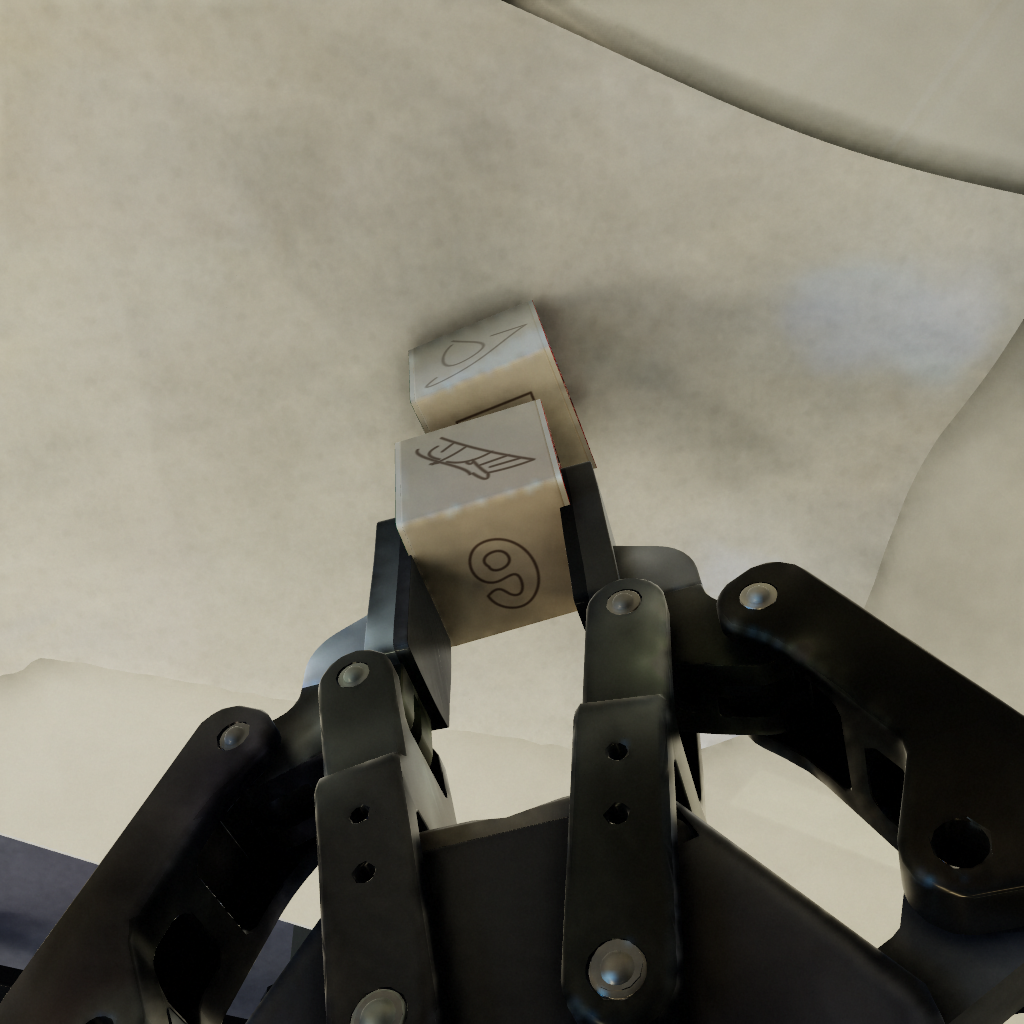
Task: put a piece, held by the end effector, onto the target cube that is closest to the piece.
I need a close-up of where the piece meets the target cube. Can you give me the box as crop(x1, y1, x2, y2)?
crop(250, 180, 710, 640)
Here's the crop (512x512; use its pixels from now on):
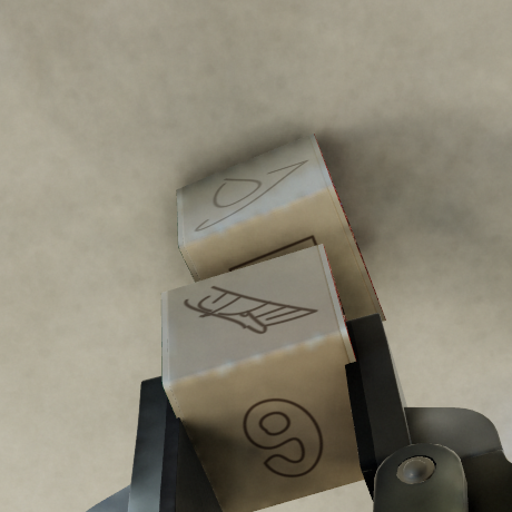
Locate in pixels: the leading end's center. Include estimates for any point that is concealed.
[265, 335]
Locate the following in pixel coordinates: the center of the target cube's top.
[285, 285]
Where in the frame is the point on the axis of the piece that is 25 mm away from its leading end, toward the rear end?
[278, 414]
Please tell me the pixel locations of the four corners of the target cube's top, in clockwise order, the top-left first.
[177, 246], [333, 183], [387, 322], [241, 379]
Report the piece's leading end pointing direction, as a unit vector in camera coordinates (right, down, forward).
[-0.10, -0.54, 0.83]
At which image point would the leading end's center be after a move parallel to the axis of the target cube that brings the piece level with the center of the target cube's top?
[263, 321]
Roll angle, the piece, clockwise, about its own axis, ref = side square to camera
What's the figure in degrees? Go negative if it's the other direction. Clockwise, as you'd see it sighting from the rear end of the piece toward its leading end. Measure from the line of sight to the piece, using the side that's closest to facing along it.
-9
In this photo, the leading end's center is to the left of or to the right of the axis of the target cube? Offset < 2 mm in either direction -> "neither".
left
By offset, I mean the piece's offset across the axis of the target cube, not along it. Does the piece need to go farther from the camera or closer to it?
Closer to the camera, by 6.3 mm.
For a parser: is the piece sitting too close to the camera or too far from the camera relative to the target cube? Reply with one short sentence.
It is too far from the camera.
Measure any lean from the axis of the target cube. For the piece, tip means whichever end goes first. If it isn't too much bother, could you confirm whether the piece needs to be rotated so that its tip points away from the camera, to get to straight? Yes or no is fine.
Yes
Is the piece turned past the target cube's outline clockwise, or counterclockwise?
clockwise
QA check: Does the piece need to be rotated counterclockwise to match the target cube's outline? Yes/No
Yes
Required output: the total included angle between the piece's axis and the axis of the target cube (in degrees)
4°
